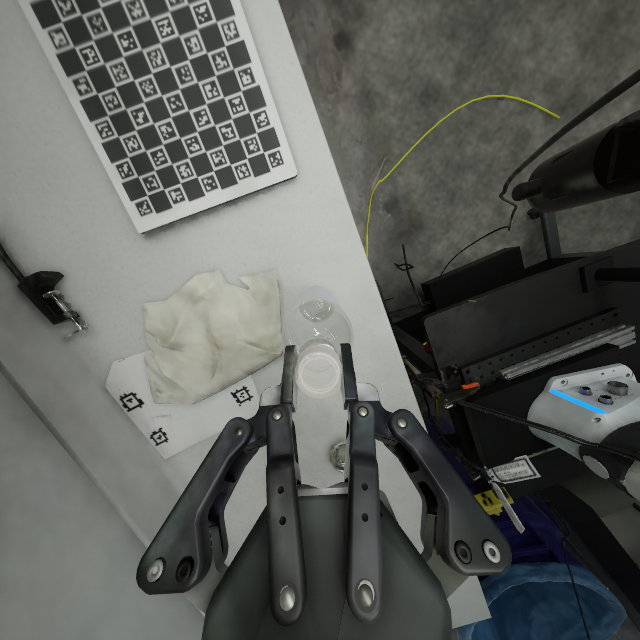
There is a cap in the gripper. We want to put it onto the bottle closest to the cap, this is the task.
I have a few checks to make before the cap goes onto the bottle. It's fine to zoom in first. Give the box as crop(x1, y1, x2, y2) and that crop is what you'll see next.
crop(270, 300, 370, 400)
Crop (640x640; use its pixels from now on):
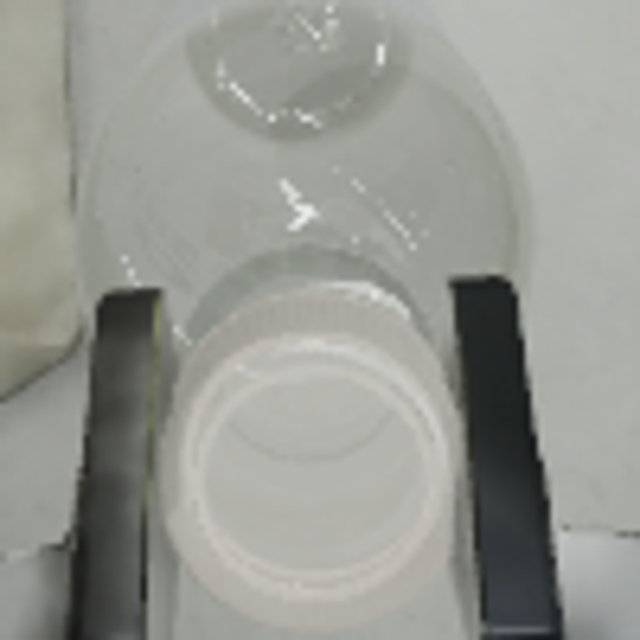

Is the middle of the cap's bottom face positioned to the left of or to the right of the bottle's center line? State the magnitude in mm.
right, 0.4 mm

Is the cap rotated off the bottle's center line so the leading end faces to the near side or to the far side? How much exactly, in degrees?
far side, 8 degrees

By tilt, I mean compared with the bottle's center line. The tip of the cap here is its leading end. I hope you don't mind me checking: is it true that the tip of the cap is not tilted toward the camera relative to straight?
Yes
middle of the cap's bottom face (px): [312, 425]
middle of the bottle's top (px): [307, 377]
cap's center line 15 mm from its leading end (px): [314, 471]
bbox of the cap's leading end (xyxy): [170, 285, 454, 563]
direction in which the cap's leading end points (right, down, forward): [-0.02, -0.08, 1.00]
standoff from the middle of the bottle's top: 12.5 mm
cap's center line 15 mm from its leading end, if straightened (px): [314, 492]
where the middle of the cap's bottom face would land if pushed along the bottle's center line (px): [311, 378]
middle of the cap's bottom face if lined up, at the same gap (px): [308, 423]
